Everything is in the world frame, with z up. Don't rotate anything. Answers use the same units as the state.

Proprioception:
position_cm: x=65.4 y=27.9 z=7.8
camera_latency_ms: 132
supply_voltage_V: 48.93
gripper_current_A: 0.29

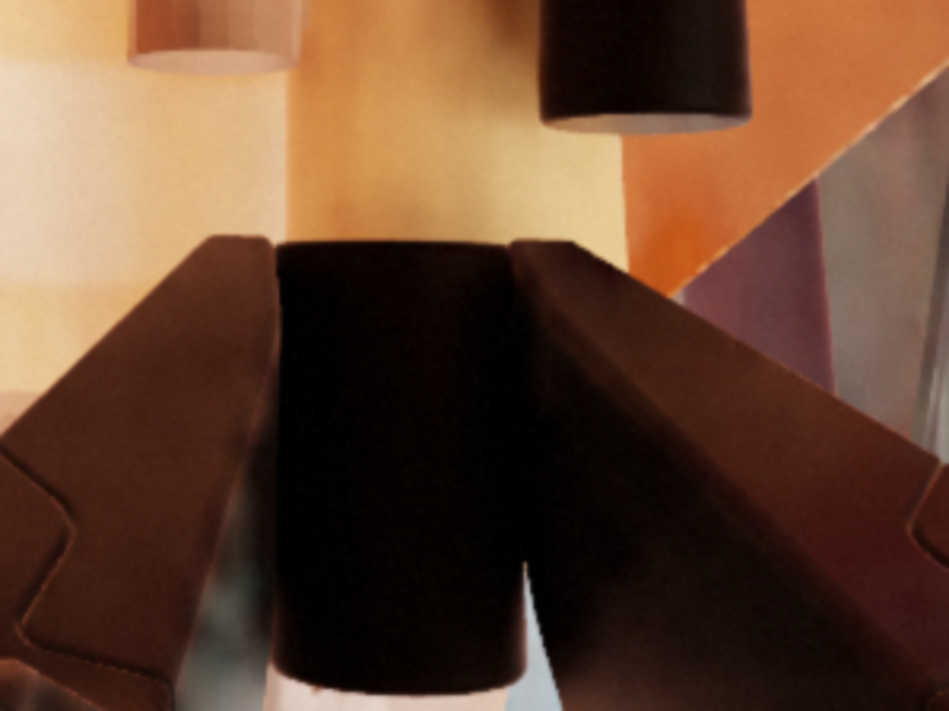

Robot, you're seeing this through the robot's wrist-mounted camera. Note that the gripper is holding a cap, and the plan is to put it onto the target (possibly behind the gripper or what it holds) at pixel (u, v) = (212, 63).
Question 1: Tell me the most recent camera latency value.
132 ms
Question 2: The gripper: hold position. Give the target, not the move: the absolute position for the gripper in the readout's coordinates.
x=65.4 y=27.9 z=7.8
